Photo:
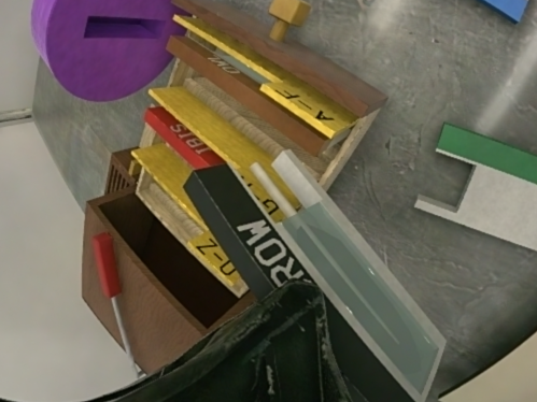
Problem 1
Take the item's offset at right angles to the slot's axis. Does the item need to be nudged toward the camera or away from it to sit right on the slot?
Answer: Away from it
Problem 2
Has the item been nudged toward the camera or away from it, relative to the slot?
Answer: Toward it
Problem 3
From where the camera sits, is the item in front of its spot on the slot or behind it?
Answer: in front
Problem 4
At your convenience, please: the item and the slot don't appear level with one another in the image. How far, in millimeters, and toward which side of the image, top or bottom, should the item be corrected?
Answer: Toward the top, 21 mm
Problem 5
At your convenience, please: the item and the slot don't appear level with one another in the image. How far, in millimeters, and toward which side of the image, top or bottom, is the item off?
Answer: Toward the bottom, 21 mm
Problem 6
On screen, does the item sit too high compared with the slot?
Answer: No
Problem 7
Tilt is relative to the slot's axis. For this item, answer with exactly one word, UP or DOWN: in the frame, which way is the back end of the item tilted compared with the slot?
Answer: DOWN
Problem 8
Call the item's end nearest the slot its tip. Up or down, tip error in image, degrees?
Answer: Up 13°
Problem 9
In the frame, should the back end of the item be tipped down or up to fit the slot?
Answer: up
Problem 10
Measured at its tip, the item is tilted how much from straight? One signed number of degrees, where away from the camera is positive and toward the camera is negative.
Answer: +3°
